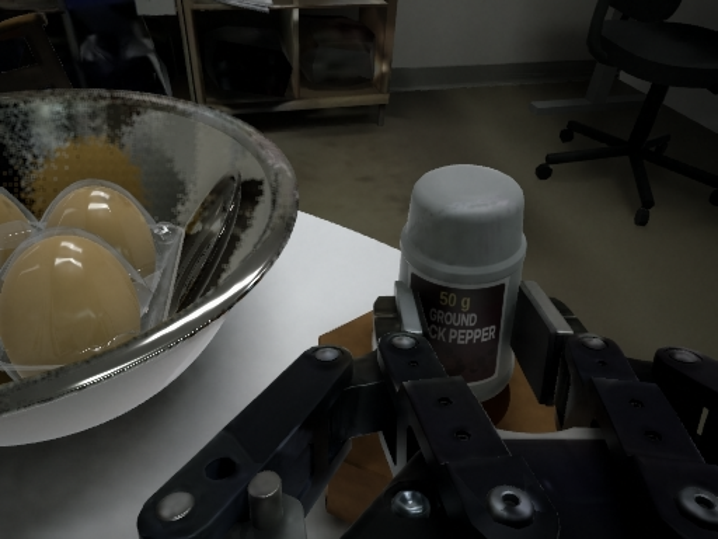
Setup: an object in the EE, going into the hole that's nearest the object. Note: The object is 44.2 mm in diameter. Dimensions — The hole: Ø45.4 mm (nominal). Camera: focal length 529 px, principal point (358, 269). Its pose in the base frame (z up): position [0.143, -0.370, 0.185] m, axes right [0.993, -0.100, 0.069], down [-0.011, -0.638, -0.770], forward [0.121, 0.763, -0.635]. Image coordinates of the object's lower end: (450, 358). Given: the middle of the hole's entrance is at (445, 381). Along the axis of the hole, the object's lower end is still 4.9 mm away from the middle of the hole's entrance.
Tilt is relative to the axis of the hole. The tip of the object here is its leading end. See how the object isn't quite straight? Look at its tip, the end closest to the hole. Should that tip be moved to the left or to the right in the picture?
Left
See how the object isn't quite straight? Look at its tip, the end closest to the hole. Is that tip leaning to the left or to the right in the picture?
Right
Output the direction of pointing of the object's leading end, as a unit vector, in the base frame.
[0.09, -0.07, -0.99]
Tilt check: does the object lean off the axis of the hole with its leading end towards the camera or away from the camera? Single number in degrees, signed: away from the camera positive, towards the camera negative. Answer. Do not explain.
-1
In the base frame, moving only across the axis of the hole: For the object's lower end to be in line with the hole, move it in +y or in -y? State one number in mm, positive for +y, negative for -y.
-7
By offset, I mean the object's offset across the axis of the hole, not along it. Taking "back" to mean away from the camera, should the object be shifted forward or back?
forward
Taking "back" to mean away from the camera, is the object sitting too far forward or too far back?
too far back
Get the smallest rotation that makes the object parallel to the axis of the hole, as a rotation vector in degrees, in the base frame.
[4, 5, 0]
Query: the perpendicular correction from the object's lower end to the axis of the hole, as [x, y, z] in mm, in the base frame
[-2.3, -6.6, 0.0]
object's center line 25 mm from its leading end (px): (455, 304)
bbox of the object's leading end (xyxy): [389, 317, 512, 407]
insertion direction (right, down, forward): [-0.07, 0.77, 0.63]
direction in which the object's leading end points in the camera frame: [0.03, 0.81, 0.59]
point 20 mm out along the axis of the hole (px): (456, 343)
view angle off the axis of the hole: 41°
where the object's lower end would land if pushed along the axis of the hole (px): (447, 366)
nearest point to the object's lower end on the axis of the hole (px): (448, 372)
